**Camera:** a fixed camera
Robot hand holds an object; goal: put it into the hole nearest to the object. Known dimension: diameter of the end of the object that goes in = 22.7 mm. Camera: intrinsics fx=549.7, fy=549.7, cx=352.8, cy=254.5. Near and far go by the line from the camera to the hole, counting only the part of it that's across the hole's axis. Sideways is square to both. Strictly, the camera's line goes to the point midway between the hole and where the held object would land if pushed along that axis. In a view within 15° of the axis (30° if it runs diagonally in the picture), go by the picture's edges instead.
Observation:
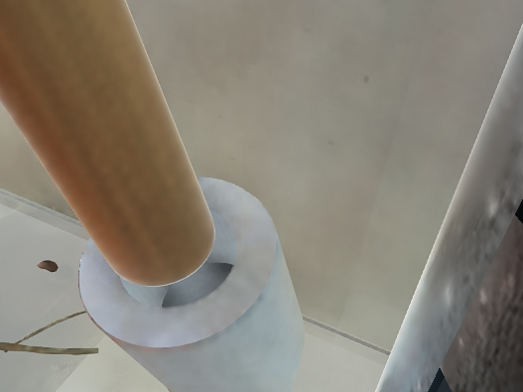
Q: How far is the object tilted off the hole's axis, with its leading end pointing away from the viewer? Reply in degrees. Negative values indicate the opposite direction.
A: -4.1
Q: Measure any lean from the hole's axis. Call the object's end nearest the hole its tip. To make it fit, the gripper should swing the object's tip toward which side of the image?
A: Right
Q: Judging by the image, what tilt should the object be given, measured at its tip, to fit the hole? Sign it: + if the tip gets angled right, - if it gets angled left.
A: 5.4°
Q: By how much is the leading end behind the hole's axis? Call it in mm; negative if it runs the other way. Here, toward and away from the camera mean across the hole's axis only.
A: -1
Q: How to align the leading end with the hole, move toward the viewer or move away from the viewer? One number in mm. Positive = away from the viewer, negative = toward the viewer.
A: +1
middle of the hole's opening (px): (178, 254)
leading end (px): (165, 249)
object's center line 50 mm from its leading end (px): (64, 31)
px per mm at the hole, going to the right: 4.7
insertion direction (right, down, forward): [0.04, 0.50, 0.86]
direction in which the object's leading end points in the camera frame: [0.01, 0.60, 0.80]
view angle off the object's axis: 41.3°
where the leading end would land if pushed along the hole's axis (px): (174, 261)
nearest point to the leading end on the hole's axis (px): (170, 241)
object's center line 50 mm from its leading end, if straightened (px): (39, 57)
